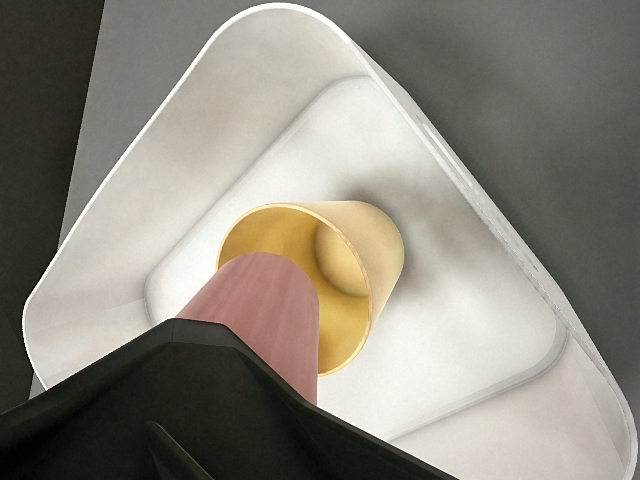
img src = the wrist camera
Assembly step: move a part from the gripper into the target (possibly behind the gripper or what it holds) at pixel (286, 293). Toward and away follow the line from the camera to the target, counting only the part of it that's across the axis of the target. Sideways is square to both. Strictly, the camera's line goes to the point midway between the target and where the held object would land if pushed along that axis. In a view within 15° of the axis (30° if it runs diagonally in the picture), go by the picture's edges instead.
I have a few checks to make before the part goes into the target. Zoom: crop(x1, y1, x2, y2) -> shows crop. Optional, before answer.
crop(150, 140, 490, 480)
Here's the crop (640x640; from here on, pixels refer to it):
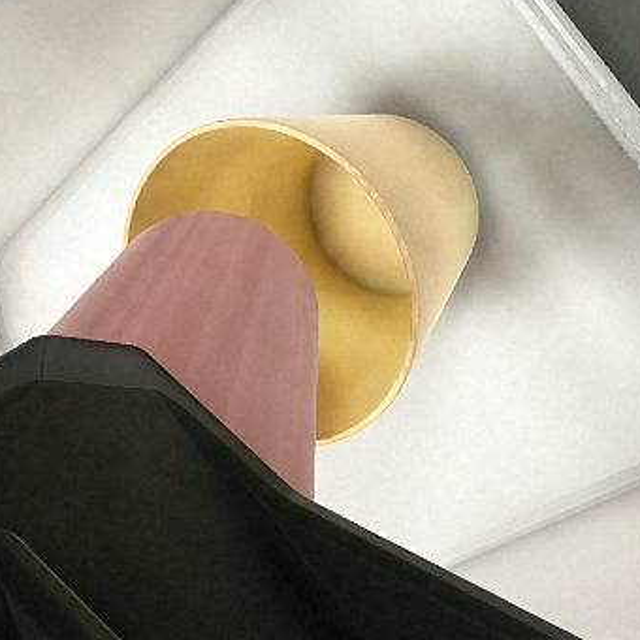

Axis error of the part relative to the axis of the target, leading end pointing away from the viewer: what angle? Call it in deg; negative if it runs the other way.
+24

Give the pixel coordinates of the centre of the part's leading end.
(211, 315)

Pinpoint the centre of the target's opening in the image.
(256, 289)

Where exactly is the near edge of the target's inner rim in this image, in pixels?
(380, 212)

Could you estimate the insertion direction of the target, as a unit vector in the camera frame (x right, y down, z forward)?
[0.46, -0.22, 0.86]

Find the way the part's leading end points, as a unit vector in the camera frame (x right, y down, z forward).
[0.01, -0.19, 0.98]

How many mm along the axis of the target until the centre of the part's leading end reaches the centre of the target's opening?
17.3 mm

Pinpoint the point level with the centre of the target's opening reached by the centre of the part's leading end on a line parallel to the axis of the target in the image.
(255, 287)

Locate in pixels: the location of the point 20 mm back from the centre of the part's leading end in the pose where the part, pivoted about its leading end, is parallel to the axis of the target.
(148, 353)
